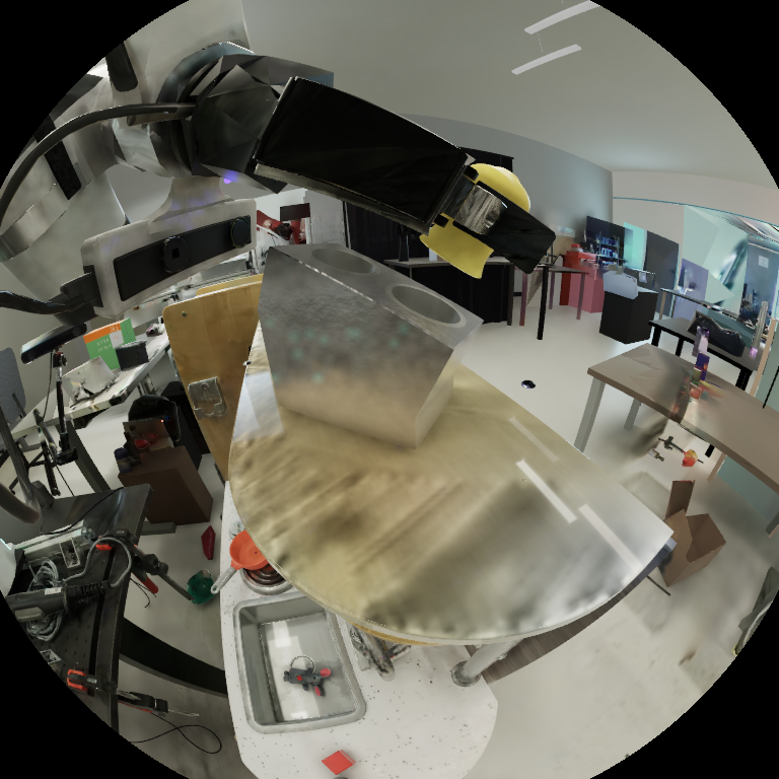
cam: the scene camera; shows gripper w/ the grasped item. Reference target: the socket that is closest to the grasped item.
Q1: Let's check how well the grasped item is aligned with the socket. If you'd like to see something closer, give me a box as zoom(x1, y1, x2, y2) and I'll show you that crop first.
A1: zoom(310, 130, 570, 390)
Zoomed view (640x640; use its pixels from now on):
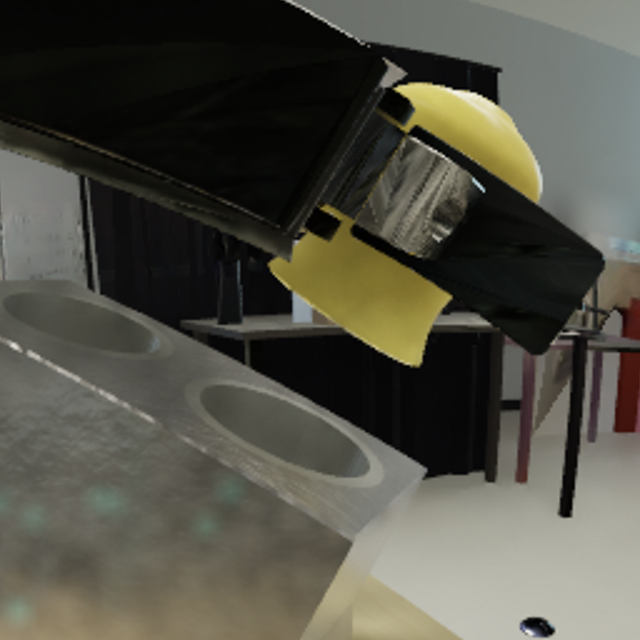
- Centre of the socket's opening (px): [286, 427]
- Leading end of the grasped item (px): [344, 314]
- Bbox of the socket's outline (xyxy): [199, 385, 369, 477]
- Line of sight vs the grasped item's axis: 82.3°
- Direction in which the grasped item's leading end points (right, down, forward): [-0.49, 0.66, 0.57]
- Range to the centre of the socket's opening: 14.3 cm
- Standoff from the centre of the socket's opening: 23.8 mm
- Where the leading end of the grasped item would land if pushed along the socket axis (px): [294, 421]
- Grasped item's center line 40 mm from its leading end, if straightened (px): [431, 126]
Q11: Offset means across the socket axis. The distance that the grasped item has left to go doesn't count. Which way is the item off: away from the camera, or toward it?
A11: away
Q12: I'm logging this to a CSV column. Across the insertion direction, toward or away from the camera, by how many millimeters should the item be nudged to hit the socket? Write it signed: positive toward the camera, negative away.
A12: 6.4
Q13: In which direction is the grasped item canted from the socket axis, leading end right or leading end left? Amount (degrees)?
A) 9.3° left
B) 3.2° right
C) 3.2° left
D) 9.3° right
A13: A
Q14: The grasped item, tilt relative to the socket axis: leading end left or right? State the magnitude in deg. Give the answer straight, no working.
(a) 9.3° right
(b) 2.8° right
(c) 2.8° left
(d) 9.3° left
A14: d
